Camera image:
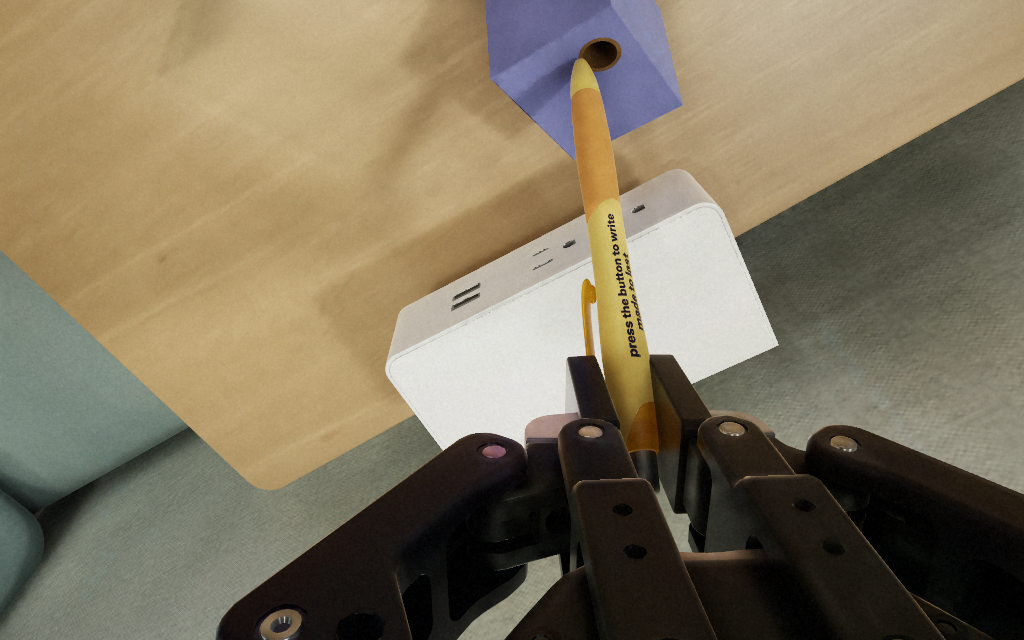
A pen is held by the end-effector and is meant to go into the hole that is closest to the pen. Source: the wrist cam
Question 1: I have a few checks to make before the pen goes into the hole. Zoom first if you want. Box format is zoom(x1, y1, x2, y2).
zoom(500, 0, 660, 160)
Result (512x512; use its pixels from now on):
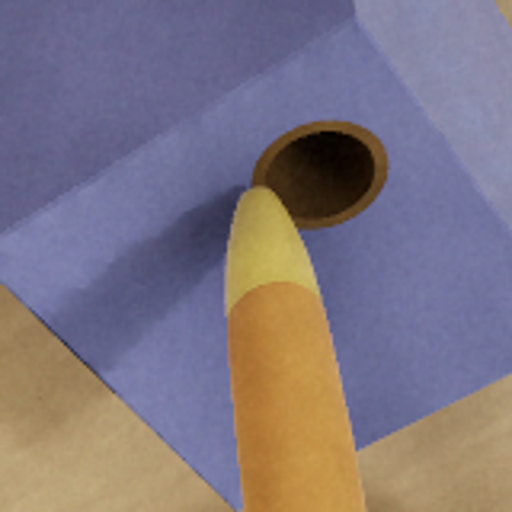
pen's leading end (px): [257, 201]
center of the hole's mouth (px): [319, 176]
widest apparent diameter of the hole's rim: 113 px
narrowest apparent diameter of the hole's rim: 84 px
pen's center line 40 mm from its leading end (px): [303, 507]
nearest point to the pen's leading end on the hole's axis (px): [322, 191]
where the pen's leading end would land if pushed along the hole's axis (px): [254, 186]

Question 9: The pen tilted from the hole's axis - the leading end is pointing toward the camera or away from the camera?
away

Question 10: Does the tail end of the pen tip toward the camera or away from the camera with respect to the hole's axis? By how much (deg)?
toward, 2 degrees

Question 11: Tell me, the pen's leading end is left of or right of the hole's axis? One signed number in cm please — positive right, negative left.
-0.65

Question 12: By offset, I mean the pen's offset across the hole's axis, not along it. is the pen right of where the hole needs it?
no
